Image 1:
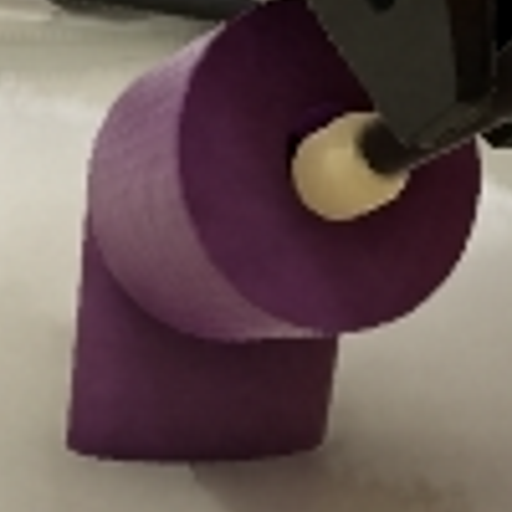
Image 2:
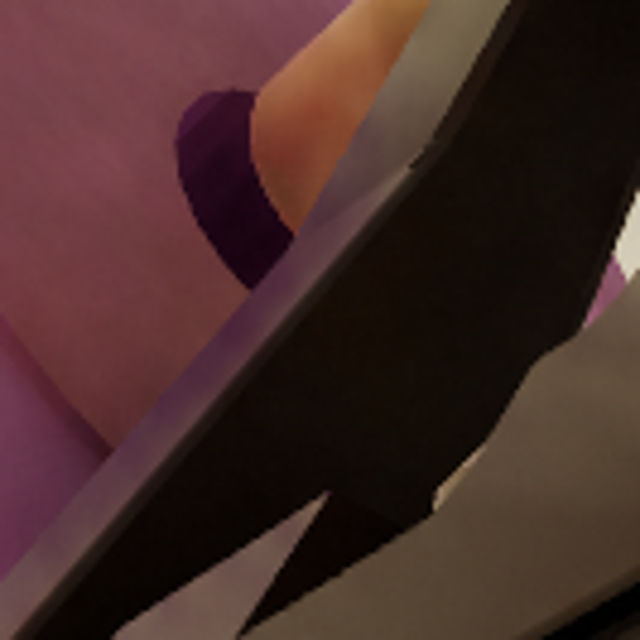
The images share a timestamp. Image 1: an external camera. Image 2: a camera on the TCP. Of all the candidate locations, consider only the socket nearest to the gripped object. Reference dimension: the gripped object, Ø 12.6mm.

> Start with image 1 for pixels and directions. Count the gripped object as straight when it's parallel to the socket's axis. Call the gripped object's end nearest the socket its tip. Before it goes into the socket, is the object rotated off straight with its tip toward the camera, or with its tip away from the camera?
It's rotated with its tip toward the camera.

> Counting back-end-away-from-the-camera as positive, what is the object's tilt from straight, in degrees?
4 degrees

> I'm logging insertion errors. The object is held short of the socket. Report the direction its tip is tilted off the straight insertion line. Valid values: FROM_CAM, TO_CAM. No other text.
TO_CAM

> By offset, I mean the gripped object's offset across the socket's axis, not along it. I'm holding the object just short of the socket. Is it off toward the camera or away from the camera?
It's off toward the camera.

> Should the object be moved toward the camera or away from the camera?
away from the camera

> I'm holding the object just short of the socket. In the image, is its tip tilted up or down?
Down

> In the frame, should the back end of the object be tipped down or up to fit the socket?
down

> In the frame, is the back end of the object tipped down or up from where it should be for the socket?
up

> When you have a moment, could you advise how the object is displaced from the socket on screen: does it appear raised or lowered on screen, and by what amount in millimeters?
Lowered, 2.2 mm

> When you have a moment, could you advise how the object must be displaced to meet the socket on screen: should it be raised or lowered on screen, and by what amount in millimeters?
Raised, 2.2 mm
